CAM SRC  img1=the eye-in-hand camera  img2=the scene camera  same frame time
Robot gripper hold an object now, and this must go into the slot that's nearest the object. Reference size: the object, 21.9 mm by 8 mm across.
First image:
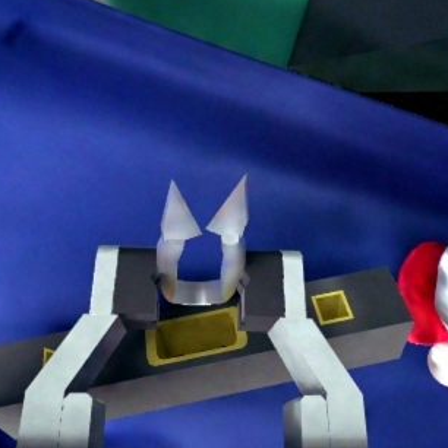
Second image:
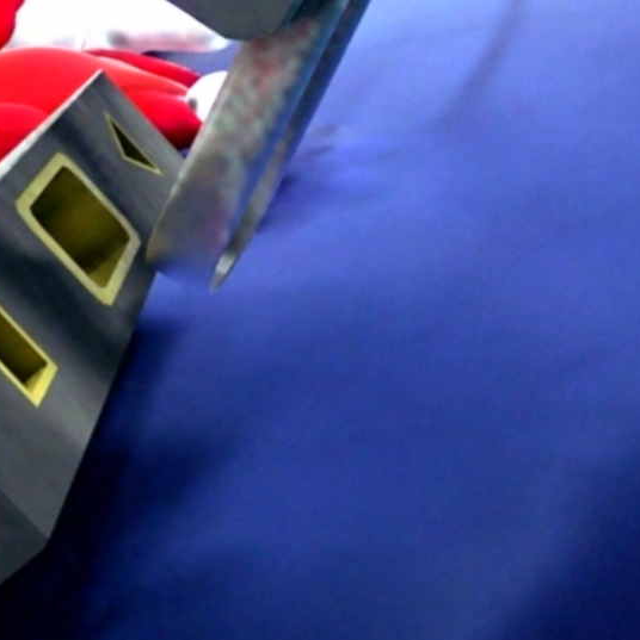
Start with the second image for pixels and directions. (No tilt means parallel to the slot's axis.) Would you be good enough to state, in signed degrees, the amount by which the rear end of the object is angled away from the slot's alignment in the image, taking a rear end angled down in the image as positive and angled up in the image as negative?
-22°

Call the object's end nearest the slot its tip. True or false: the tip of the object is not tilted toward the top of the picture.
True

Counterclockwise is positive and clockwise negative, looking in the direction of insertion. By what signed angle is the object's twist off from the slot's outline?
-9°

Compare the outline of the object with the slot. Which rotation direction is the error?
Clockwise

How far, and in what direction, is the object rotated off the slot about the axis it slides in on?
9 degrees clockwise

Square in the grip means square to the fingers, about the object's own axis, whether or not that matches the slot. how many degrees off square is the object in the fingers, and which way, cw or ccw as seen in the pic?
2° ccw

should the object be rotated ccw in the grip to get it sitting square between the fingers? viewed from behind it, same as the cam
no

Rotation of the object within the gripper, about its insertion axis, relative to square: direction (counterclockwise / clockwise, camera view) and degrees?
counterclockwise, 2°

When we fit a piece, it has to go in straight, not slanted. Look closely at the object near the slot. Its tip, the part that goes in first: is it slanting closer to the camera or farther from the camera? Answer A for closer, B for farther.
B

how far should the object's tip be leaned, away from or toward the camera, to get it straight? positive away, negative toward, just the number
-8°

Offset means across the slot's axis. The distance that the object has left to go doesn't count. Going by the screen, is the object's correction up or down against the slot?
The correction is up on the screen.
